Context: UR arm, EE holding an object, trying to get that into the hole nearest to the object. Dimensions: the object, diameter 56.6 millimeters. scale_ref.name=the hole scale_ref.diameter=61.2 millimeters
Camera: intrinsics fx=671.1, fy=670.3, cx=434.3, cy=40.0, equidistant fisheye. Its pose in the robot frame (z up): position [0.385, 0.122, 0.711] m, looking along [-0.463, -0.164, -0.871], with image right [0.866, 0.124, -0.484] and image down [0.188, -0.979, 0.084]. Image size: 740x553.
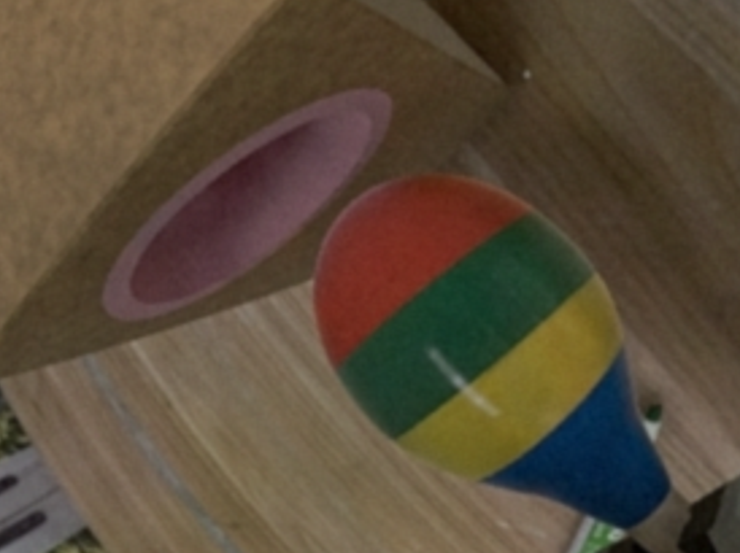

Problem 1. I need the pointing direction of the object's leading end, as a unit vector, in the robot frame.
[-0.87, 0.50, -0.06]

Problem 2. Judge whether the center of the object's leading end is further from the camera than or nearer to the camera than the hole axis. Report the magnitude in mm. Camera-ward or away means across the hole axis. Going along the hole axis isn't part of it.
further, 13.4 mm

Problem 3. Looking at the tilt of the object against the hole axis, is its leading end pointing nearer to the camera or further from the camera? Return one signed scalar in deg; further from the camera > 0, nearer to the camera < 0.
4

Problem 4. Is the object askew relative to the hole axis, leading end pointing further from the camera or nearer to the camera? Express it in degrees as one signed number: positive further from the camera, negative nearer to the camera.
4

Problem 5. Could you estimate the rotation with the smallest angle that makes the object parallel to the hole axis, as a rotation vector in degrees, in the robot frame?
[2, 3, -3]

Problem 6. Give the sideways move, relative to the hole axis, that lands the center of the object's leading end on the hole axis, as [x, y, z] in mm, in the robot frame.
[-2.3, -3.7, 22.1]

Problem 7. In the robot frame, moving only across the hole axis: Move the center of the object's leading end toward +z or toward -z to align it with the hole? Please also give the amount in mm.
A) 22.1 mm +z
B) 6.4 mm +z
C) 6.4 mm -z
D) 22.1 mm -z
A

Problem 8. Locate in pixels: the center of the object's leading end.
(356, 204)

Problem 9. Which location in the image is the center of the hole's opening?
(256, 214)

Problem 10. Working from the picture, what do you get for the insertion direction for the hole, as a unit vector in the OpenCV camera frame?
[-0.66, -0.68, 0.30]

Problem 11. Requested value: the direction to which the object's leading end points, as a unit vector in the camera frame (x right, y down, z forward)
[-0.66, -0.65, 0.37]

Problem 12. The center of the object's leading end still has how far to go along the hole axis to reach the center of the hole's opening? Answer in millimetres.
8.6 mm

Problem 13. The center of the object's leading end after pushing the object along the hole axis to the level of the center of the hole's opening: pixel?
(332, 175)
